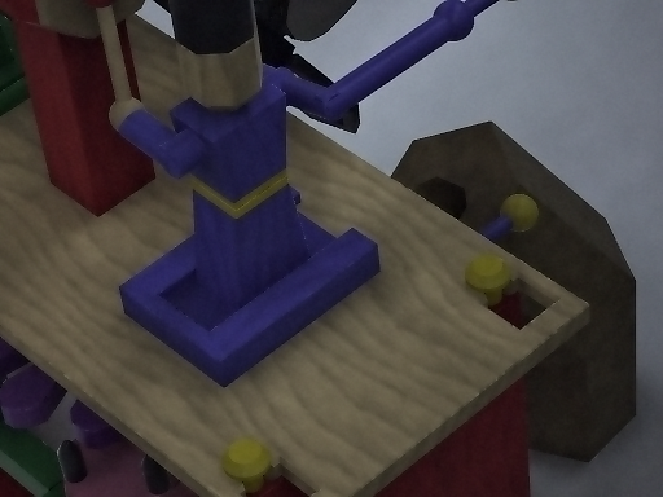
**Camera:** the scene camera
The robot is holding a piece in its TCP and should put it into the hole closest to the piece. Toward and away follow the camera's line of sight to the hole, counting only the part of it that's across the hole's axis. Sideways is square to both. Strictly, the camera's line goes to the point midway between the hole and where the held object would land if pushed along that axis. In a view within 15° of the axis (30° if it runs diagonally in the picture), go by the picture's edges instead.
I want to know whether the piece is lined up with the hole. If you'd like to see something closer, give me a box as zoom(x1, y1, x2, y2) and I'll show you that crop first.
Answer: zoom(200, 0, 550, 350)
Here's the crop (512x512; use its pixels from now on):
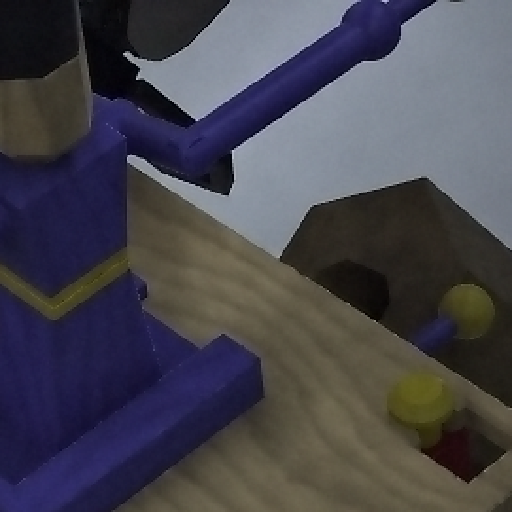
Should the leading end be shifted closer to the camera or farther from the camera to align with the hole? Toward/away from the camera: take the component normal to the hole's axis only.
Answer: closer
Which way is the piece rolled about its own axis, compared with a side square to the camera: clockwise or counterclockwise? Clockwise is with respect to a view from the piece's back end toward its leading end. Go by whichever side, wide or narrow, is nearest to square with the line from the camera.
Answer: counterclockwise
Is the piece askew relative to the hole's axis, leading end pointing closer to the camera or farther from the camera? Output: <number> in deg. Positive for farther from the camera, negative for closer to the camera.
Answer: -9
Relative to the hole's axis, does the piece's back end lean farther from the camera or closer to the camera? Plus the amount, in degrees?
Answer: farther, 9°
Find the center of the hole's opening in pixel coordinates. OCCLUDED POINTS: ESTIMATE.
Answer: [348, 295]
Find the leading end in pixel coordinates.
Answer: [230, 188]
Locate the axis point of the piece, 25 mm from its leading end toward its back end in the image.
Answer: [113, 95]
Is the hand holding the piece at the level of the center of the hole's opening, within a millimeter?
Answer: no
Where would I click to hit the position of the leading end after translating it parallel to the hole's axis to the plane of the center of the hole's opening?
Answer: [334, 271]
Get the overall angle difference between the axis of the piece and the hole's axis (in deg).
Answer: 9°
